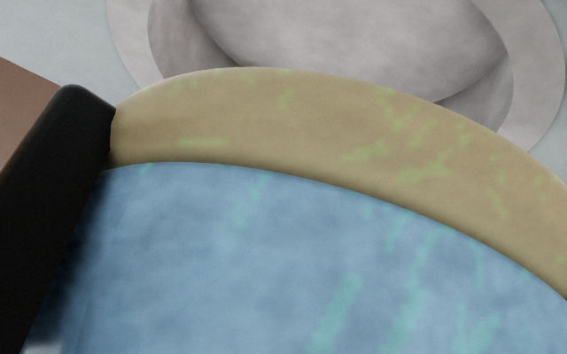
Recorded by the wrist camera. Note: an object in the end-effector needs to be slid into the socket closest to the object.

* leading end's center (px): (330, 238)
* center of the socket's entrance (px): (320, 85)
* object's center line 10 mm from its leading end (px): (310, 310)
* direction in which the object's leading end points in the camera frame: [0.29, -0.80, 0.53]
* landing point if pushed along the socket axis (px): (379, 29)
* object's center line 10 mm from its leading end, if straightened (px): (313, 313)
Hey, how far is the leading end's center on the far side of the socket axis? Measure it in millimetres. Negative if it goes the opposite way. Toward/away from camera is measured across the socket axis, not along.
-17.8
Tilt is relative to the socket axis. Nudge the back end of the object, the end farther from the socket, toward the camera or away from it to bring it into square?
Away from it
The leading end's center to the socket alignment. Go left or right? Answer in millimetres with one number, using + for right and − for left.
-7.2
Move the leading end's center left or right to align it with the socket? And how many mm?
left, 7.2 mm
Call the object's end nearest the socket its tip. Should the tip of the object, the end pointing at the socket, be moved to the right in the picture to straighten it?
No
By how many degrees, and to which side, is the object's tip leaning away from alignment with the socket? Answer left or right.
3 degrees, right
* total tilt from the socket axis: 6°
